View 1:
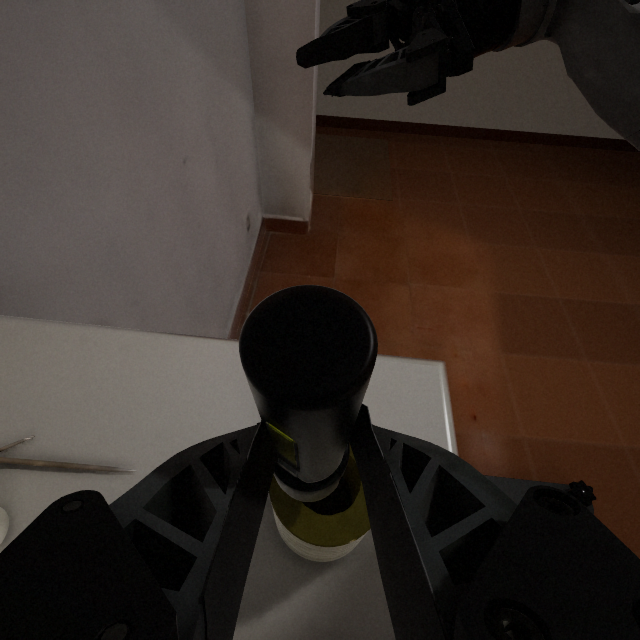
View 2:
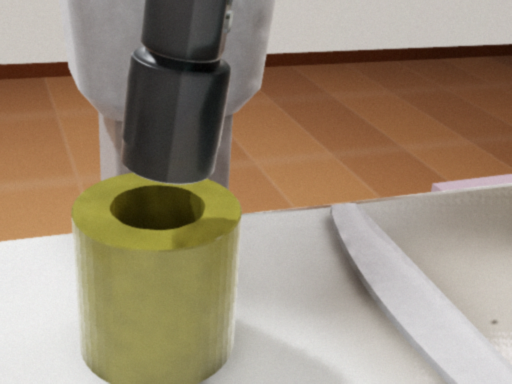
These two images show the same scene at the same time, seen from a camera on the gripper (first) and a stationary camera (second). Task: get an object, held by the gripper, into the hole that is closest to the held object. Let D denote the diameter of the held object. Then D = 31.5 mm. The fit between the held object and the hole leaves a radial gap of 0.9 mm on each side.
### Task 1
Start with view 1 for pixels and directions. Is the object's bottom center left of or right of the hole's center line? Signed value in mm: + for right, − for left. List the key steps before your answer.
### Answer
Bottom at (309, 465), hole at (327, 478)
Gap along the axis ≈ 20.5 mm
Pushed straight in, it lands at (308, 478)
Its miss has a component of 19.4 px left
Scale that way ≈ 2.0 px/mm
Offset = 19.4 / 2.0 = 9.7 mm
=> -9.7
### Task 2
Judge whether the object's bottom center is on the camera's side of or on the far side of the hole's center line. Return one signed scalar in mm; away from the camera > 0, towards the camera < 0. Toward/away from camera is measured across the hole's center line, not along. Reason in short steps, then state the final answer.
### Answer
View 1: bottom at (309, 465), hole at (327, 478)
View 2: bottom at (167, 164), hole at (158, 206)
Let g be the gap along the axis, d the offset away from view 1's camera, and s the offset to the right in view 1
s ≈ -9.7 mm
In view 1 it looks 3.4 mm out along the axis: 0.28 g + 0.96 d + 0.08 s = 3.4
In view 2 it looks 13.6 mm out along the axis: 0.88 g - 0.08 d + 0.47 s = 13.6
Solving: g = 20.5 mm, d = -1.6 mm
=> -1.6
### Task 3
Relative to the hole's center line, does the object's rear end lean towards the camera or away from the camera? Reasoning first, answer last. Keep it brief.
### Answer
If it were straight, the object would be seen about 17° from end-on
It's seen about 11° from end-on
Its rear end leans 17 - 11 = 6° towards the camera, so its bottom points away from the camera
=> Towards
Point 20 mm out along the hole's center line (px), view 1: (330, 465)
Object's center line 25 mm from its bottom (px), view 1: (309, 453)
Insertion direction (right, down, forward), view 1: [-0.05, 0.62, 0.78]
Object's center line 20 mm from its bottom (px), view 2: (175, 106)
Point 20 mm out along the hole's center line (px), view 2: (158, 154)
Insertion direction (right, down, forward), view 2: [-0.07, 0.89, 0.45]
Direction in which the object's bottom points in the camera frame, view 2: [-0.18, 0.89, 0.42]
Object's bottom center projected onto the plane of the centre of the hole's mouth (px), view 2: (167, 219)
